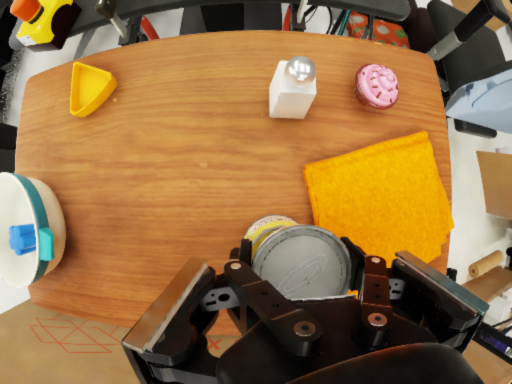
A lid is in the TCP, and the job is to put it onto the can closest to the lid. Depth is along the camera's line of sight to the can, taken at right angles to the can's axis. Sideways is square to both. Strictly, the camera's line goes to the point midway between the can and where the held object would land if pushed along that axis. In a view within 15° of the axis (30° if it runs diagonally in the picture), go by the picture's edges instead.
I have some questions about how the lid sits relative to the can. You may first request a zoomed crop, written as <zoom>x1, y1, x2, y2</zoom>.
<zoom>200, 170, 350, 320</zoom>
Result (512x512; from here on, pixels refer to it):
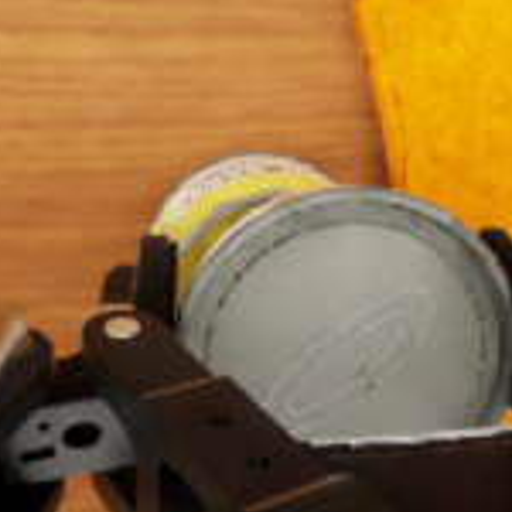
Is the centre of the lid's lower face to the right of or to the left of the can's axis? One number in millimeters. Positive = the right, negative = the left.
7.3
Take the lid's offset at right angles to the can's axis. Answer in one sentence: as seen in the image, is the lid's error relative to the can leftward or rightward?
Its error is rightward.
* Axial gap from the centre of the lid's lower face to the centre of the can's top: 35.3 mm
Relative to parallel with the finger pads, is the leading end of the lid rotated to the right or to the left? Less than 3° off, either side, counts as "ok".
ok
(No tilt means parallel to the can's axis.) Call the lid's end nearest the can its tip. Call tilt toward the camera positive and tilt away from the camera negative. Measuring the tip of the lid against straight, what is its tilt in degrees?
-4°
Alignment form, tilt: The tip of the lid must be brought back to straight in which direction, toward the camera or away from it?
The tip must be brought back 4° toward the camera.
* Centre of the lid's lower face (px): (338, 347)
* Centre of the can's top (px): (279, 312)
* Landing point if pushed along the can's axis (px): (308, 297)
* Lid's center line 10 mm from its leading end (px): (348, 362)
